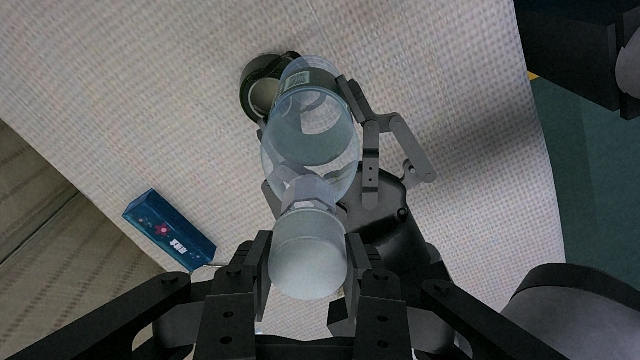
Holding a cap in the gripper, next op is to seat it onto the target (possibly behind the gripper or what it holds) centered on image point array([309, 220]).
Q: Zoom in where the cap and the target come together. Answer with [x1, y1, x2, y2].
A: [230, 140, 380, 290]
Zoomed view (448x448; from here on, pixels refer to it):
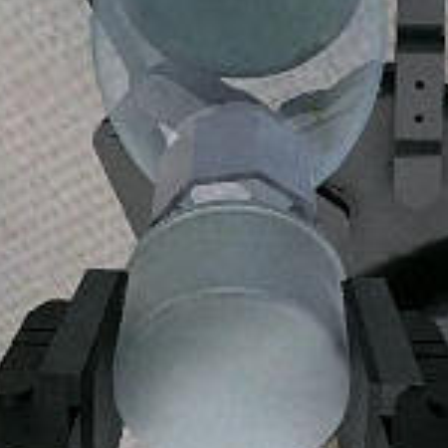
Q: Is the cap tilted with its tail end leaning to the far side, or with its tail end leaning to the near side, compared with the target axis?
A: Near side
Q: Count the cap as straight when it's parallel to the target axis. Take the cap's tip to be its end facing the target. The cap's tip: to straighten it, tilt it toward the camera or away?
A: Toward, by 6°.
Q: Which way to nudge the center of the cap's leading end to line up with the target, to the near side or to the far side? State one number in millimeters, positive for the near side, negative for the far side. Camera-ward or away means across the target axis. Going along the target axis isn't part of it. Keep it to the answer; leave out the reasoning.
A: 4
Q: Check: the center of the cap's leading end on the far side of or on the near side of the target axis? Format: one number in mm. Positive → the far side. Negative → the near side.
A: 4
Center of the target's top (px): (236, 241)
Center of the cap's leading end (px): (235, 294)
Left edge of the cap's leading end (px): (121, 292)
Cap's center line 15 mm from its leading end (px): (232, 359)
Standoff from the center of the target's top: 7 mm
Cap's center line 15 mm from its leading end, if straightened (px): (233, 367)
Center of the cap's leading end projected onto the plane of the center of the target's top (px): (235, 264)
